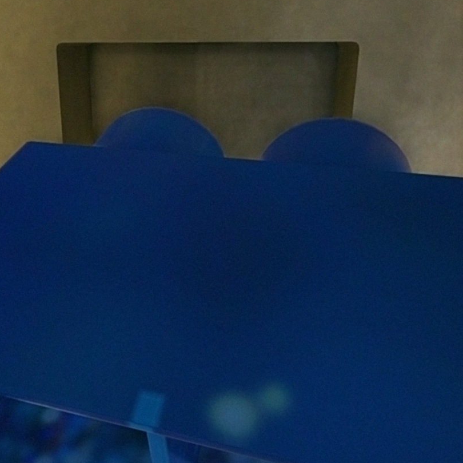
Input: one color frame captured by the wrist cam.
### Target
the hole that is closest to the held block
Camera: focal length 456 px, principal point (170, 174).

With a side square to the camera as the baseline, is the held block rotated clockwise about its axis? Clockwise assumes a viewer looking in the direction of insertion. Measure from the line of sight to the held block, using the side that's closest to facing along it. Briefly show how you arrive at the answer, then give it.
Across its leading end, its midline runs from (117, 214) to (386, 247)
Square to the camera, that would run from (116, 201) to (381, 261)
So it's rolled about 8° counterclockwise
Final answer: no

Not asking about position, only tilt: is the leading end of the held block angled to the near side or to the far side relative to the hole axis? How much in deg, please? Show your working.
Leading end at (241, 229)
30 mm back along its center line: (216, 349)
If it were straight, that would be at (239, 306)
The difference has a component of 53.1 px to the far side
At about 5.46 px/mm, that's 53.1 / 5.46 = 9.7 mm
Its back end leans asin(9.7 / 30) = 19° that way, so its leading end points to the near side
Final answer: near side, 19°

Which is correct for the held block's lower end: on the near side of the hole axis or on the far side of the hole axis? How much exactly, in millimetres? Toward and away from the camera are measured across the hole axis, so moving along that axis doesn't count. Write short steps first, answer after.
Leading end at (241, 229), hole at (197, 188)
Gap along the axis ≈ 11.6 mm
Pushed straight in, it lands at (242, 211)
Its miss has a component of 14.6 px to the far side
Scale that way ≈ 3.94 px/mm
Offset = 14.6 / 3.94 = 3.7 mm
Final answer: far side, 3.7 mm

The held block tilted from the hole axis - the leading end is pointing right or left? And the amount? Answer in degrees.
right, 4°
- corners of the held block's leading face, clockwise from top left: (98, 100), (420, 118), (361, 338), (131, 298)
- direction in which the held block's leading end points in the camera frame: [0.26, -0.56, 0.79]
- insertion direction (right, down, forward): [0.16, -0.28, 0.95]
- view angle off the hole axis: 19°
